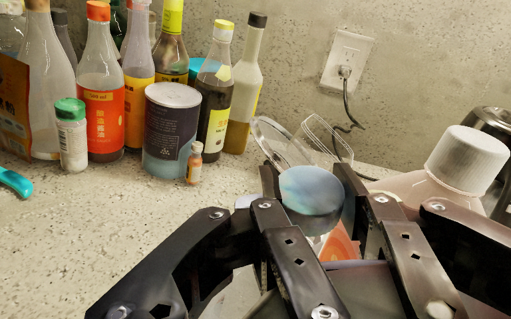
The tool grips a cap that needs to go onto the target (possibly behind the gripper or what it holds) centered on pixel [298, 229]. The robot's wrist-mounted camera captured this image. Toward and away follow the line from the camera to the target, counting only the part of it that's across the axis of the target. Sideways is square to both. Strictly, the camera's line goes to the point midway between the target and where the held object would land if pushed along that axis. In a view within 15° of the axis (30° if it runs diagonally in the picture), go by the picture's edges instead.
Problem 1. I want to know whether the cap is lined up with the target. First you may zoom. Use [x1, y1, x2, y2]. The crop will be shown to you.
[240, 170, 350, 280]
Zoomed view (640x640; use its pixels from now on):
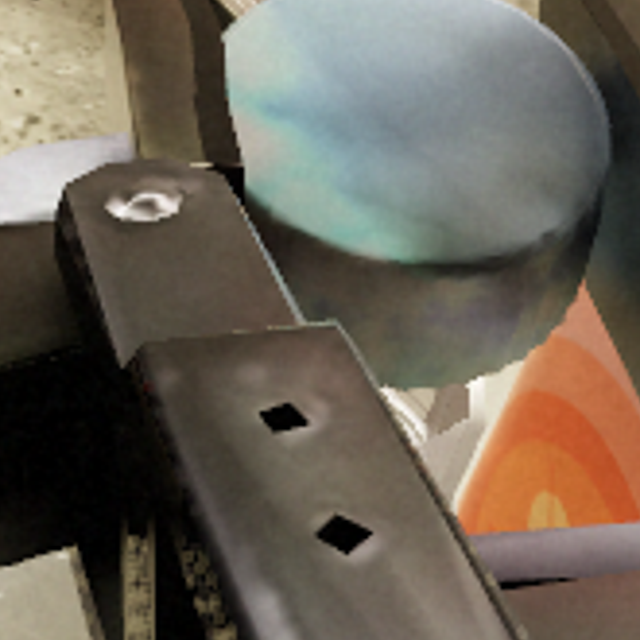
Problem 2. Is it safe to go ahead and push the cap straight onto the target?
No. Swing the cap's back end 8° to the right and 13° further from the camera, pivoting on its bottom. Then slide it straight on.
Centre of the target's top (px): [340, 347]
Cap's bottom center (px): [383, 227]
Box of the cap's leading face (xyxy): [184, 83, 583, 394]
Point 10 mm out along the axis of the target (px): [374, 261]
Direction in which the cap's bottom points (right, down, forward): [-0.01, 0.74, 0.67]
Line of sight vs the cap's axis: 41°
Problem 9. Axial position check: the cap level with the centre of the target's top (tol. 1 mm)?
No
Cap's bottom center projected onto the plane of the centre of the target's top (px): [337, 343]
